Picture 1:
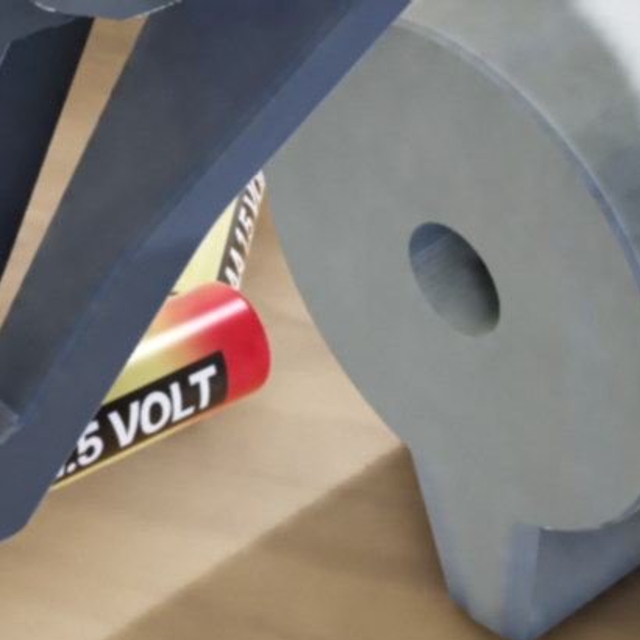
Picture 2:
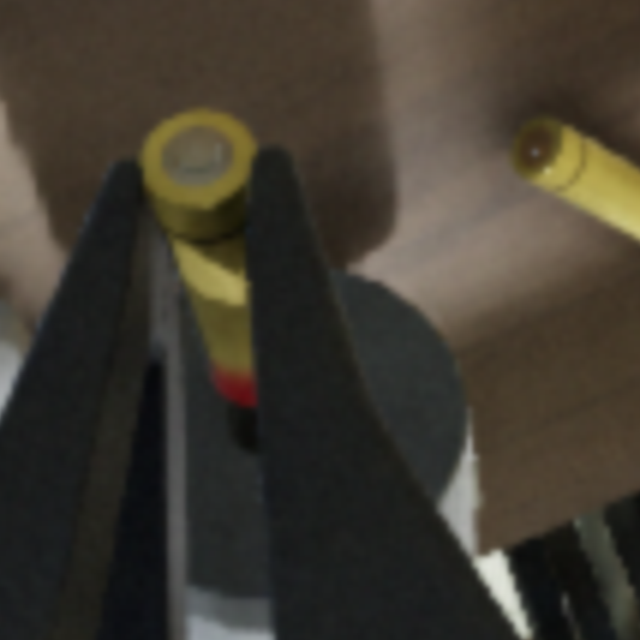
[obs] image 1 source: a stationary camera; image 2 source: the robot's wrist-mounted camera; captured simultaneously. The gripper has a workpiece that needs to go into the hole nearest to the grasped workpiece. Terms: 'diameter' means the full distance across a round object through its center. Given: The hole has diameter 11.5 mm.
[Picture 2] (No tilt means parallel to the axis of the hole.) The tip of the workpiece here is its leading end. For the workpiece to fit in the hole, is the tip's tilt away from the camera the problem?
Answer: Yes
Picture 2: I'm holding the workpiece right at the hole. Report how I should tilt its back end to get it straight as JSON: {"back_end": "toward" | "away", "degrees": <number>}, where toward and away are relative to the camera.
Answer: {"back_end": "away", "degrees": 8}
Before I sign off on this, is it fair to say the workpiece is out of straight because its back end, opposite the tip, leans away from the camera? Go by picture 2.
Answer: No
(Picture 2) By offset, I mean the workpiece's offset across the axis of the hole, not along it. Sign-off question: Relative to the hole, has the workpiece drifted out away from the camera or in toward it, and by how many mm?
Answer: In toward the camera, 8.2 mm
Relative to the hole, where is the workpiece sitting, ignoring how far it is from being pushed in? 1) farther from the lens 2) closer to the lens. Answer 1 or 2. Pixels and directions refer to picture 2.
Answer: 2
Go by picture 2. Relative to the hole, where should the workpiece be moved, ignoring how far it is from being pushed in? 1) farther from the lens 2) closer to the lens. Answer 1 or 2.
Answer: 1
